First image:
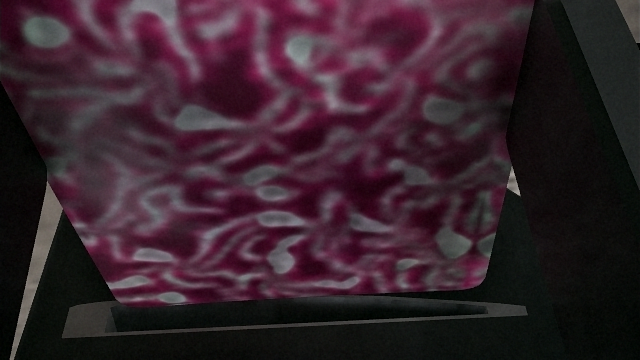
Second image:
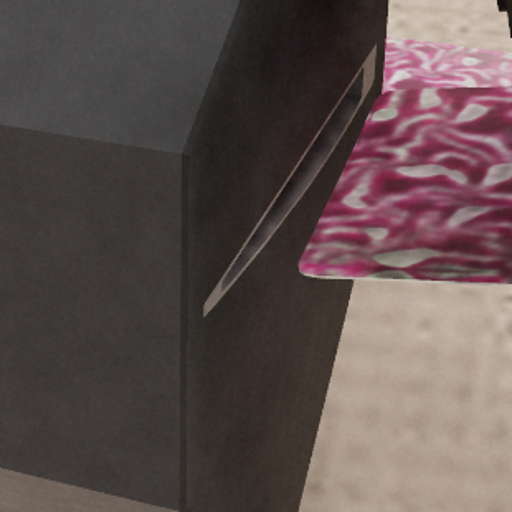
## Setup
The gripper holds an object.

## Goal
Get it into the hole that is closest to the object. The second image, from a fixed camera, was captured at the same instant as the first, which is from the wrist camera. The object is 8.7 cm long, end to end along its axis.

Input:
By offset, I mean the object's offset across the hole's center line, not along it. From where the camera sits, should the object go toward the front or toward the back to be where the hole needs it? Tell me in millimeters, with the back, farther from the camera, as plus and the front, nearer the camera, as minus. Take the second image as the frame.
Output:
+1 mm
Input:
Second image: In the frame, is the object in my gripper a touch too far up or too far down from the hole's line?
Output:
up
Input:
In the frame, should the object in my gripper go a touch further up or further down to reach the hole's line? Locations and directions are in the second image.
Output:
down
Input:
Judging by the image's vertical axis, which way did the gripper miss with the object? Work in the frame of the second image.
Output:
Up
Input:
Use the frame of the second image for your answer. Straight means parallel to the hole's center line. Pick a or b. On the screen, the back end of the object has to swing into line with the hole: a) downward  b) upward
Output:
a
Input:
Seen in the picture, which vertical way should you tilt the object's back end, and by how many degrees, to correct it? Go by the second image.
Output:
Down, 8°
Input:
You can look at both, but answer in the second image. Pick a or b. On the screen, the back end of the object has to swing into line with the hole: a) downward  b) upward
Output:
a
